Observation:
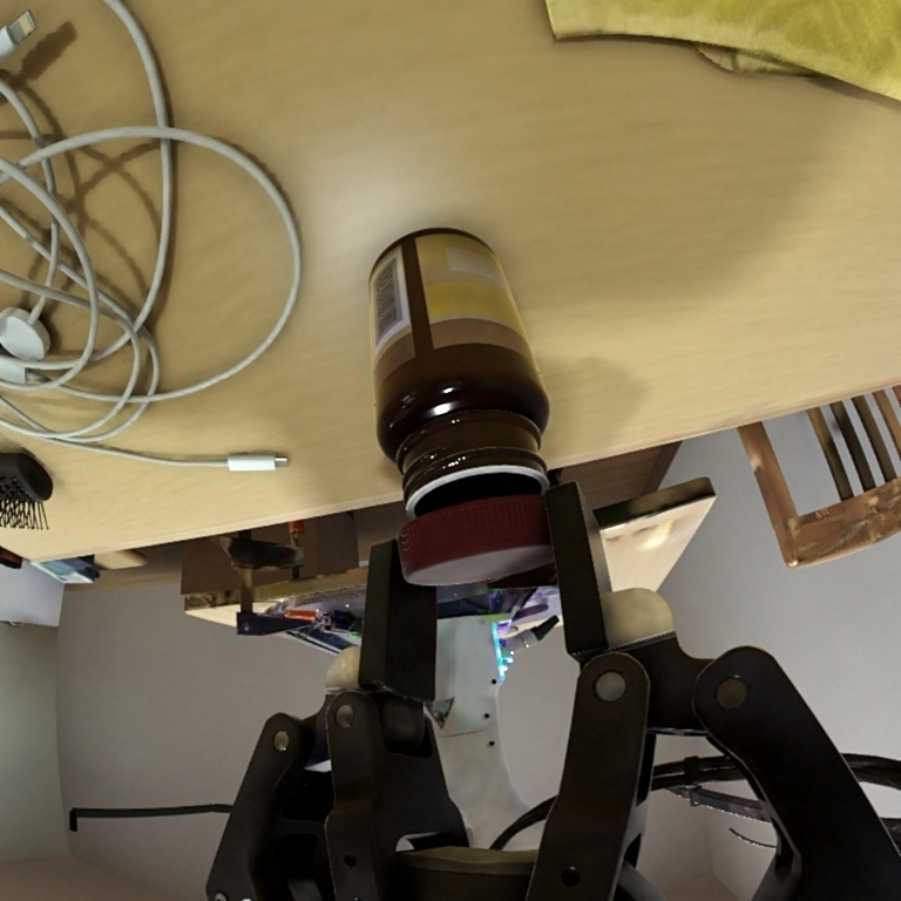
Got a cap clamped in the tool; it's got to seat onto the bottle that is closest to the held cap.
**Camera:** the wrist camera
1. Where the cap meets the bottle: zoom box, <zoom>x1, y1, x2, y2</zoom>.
<zoom>350, 380, 620, 650</zoom>
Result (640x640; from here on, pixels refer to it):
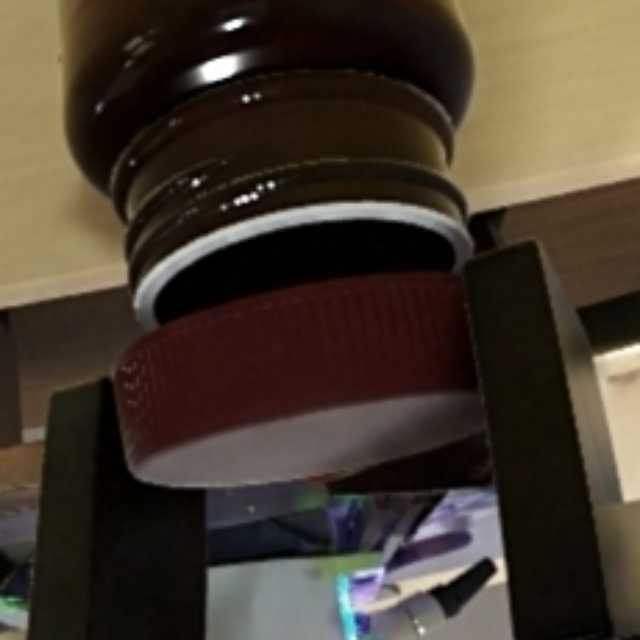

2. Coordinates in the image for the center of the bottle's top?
(307, 293)

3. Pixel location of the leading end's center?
(312, 344)

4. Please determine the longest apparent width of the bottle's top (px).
346

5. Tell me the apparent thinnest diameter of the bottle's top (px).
136

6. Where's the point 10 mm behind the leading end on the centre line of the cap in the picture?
(329, 438)

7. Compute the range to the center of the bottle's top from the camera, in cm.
11.0 cm

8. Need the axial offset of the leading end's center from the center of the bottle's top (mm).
4.7

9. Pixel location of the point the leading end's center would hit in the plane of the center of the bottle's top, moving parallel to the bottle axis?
(304, 302)

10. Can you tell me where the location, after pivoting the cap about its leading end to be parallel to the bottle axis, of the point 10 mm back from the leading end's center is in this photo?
(329, 436)

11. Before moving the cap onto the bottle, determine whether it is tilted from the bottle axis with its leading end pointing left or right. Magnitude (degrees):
0°

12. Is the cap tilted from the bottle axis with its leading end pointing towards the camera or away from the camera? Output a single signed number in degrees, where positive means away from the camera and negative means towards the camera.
-6
